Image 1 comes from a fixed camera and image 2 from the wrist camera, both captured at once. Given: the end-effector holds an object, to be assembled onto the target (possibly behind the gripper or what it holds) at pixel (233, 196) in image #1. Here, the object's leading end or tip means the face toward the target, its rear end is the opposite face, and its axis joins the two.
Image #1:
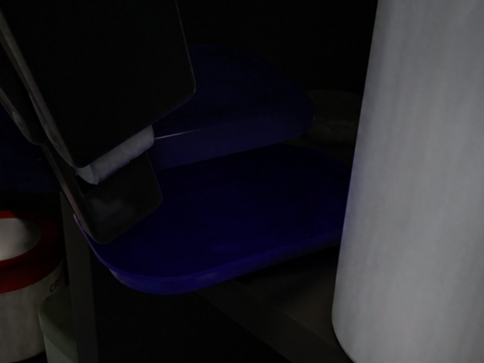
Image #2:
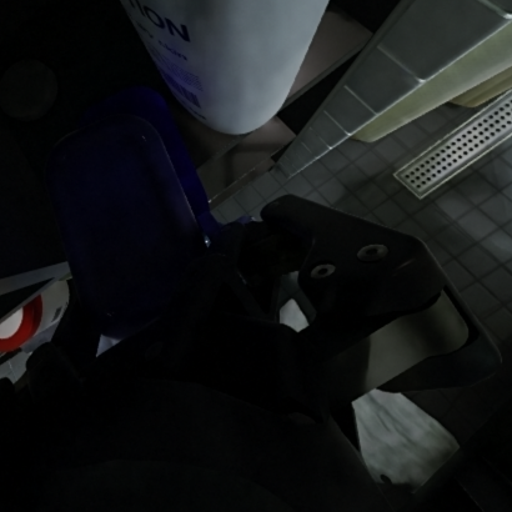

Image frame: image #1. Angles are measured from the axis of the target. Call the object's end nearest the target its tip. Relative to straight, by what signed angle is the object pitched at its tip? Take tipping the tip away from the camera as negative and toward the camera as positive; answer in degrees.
-6°
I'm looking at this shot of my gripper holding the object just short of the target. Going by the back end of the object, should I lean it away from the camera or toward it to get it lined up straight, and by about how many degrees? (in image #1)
Away from the camera, 6°
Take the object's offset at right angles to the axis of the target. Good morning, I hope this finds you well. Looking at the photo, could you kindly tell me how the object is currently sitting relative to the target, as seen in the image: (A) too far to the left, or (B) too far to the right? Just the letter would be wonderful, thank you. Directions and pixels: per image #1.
A
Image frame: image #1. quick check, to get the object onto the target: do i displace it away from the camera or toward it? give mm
away from the camera, 7 mm
